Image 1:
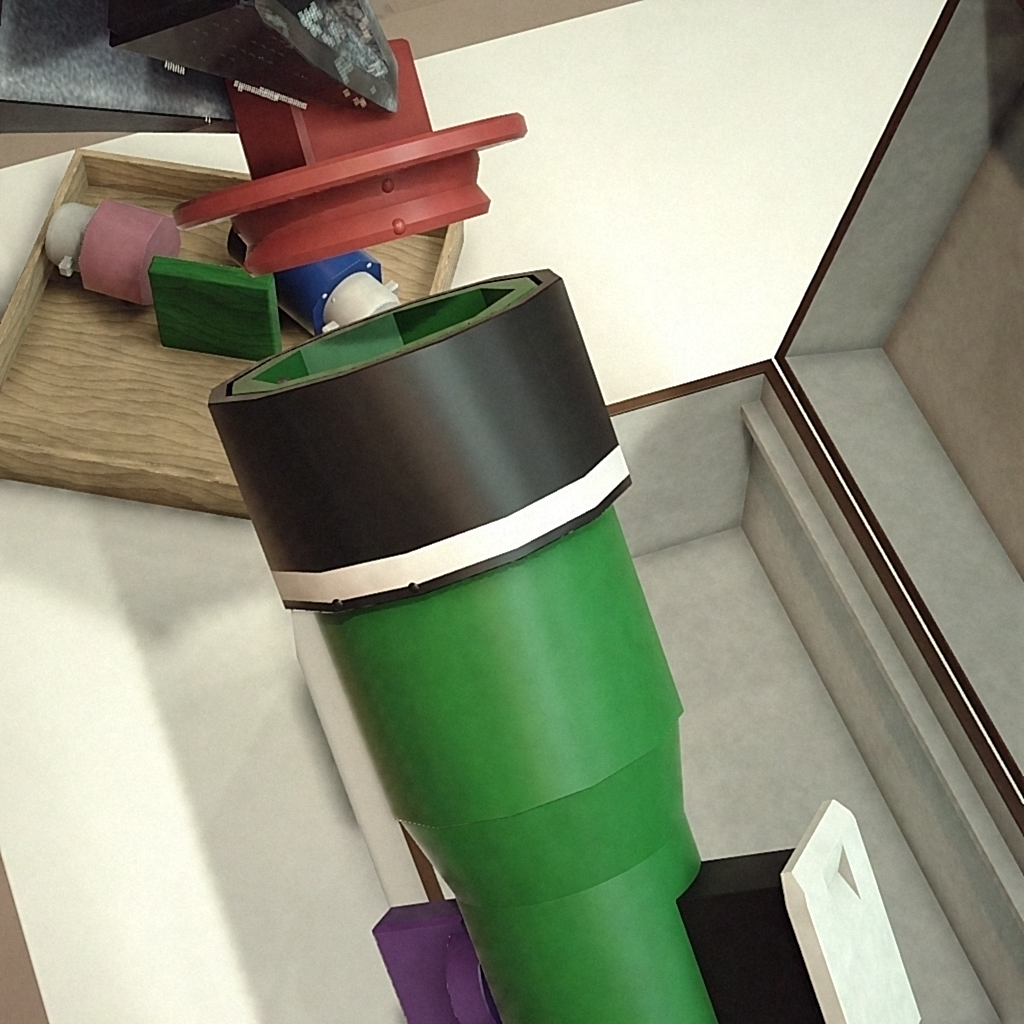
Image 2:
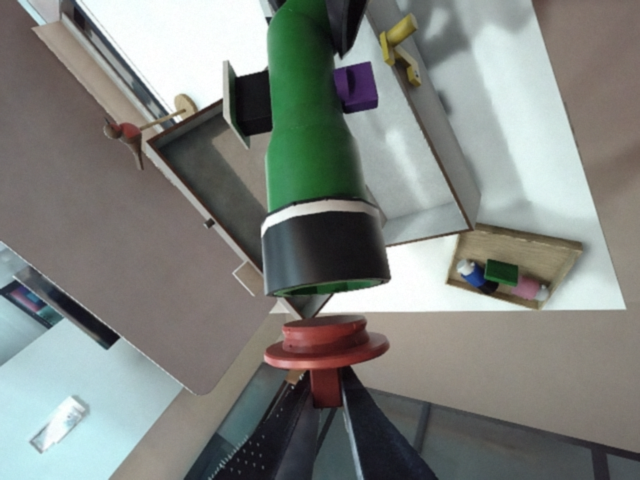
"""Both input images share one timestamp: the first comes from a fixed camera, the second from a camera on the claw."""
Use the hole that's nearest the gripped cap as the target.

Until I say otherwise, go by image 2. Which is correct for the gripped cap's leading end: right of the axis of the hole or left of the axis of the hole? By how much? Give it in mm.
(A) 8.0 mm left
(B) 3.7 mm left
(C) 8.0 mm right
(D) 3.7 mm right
B
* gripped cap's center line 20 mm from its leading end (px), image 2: x=328, y=364
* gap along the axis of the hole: 14.4 mm
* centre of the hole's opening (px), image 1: x=383, y=333
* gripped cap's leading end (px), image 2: x=324, y=320
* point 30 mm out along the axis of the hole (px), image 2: x=336, y=354
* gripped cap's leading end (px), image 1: x=370, y=245
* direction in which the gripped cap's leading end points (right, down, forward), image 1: [0.26, 0.95, 0.14]
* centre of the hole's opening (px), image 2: x=328, y=289
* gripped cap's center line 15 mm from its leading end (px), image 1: x=345, y=153
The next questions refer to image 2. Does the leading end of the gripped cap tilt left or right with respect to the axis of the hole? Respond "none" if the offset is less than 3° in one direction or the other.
none
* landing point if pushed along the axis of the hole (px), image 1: x=401, y=329
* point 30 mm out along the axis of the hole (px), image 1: x=319, y=157
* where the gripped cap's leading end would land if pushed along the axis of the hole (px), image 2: x=320, y=290
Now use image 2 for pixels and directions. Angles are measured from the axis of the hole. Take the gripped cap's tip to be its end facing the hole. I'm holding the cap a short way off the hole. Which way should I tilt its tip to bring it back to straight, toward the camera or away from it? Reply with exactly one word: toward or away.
away
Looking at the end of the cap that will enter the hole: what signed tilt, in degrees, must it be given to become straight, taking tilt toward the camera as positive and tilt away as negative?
-6°
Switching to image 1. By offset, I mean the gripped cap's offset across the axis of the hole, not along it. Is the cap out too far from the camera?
No
